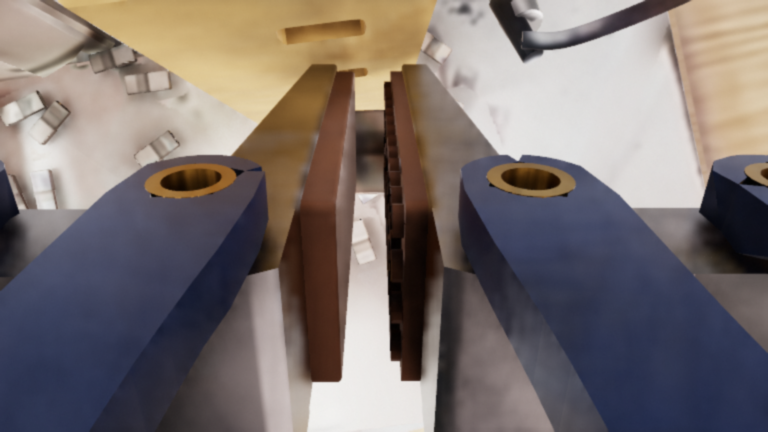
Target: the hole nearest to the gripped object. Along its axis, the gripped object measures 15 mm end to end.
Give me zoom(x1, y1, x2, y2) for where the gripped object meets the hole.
zoom(290, 40, 490, 240)
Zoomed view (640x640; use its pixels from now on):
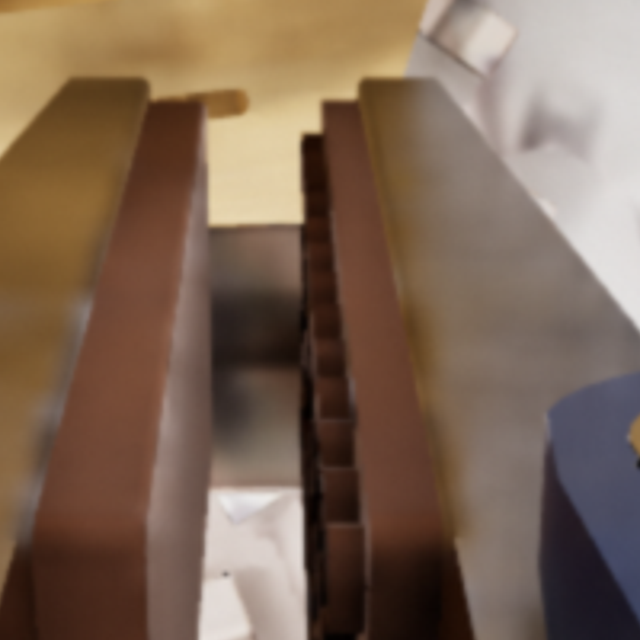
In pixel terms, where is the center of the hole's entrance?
[146, 114]
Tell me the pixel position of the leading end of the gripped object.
[250, 227]
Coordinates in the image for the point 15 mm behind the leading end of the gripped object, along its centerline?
[257, 486]
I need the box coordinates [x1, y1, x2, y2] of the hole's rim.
[35, 86, 250, 140]
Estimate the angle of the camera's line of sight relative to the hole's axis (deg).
78°
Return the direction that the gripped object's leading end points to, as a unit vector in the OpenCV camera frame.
[-0.03, -1.00, 0.03]
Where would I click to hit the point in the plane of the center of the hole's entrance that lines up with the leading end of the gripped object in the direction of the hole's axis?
[232, 90]
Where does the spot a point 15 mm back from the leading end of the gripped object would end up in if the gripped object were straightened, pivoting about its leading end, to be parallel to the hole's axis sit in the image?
[284, 484]
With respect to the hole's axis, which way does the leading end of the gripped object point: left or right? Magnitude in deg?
Right, 6°
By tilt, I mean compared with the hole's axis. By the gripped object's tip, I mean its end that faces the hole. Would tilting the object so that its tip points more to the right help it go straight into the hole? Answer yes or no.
no
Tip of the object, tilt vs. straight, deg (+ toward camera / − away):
-4°
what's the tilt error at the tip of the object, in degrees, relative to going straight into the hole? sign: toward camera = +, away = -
-4°
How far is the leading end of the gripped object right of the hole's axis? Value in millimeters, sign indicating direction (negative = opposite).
5
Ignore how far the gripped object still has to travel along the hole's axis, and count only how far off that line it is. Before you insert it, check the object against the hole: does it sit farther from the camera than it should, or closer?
Closer
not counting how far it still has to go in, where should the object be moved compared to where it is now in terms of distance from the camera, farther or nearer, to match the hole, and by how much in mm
farther, 4 mm
